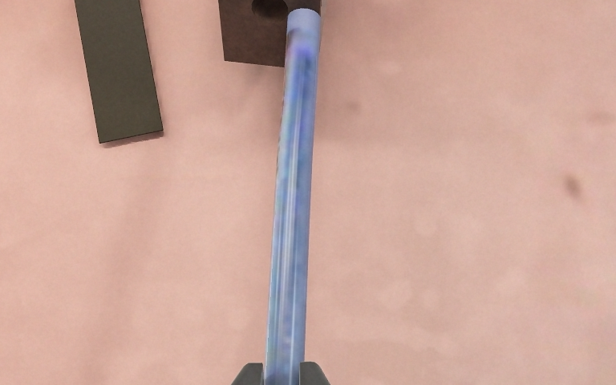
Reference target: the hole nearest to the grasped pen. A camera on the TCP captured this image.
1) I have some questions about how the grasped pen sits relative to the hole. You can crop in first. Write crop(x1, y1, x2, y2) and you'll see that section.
crop(230, 0, 390, 160)
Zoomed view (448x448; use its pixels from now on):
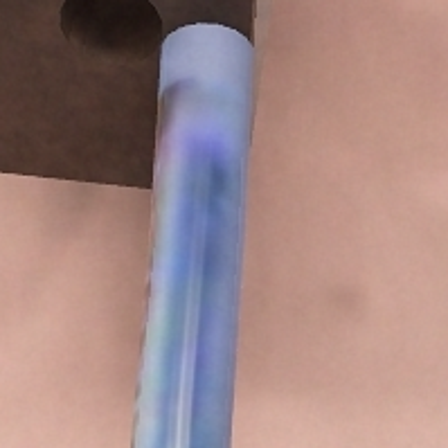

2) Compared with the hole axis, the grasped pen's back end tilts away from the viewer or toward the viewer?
Away

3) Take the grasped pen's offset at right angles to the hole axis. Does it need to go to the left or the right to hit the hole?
left

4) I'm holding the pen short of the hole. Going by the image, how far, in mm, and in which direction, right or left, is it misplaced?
8.1 mm, right

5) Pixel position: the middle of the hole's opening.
[111, 25]

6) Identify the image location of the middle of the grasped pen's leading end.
[207, 52]

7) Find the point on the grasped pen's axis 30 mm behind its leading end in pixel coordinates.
[189, 386]

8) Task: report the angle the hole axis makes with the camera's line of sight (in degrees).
41°

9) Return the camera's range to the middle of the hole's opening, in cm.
15.1 cm

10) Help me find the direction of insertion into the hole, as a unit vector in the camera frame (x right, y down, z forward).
[0.11, -0.83, 0.55]

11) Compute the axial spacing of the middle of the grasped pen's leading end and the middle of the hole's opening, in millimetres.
1.2 mm

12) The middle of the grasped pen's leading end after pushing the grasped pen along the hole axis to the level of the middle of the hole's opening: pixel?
[209, 42]

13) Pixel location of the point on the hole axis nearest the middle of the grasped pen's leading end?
[108, 35]

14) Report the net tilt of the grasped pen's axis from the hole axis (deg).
14°
